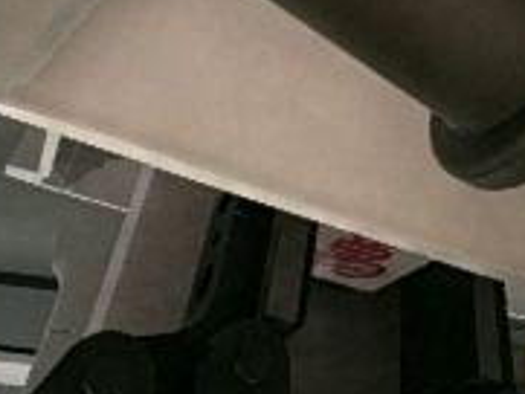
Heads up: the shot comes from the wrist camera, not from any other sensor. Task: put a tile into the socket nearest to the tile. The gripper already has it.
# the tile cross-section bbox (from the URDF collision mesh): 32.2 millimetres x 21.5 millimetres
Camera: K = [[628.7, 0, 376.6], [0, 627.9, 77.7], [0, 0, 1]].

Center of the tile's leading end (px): (317, 232)
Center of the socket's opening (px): (317, 230)
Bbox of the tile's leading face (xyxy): [246, 171, 376, 294]
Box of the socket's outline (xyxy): [235, 163, 386, 298]
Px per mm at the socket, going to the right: 3.9
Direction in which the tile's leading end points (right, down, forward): [-0.54, 0.51, 0.67]
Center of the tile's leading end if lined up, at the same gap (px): (321, 228)
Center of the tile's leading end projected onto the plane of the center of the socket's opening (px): (313, 235)
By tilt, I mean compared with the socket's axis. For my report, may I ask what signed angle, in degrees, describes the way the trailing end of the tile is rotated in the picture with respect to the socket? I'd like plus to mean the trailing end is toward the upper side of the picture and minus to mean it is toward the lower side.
+5.4°
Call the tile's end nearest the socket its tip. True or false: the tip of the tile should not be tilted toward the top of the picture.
False
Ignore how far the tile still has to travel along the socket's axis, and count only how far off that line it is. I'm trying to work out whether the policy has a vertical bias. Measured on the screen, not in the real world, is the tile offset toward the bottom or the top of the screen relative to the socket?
Bottom
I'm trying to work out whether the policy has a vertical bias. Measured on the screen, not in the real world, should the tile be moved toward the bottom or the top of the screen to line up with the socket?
Top
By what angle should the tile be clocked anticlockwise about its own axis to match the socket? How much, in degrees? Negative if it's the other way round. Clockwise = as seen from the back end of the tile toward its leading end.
0.0
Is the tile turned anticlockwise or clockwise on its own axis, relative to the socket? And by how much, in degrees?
0.0 degrees
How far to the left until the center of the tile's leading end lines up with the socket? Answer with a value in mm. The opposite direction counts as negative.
-1
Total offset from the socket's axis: 2 mm
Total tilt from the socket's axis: 7.3 degrees
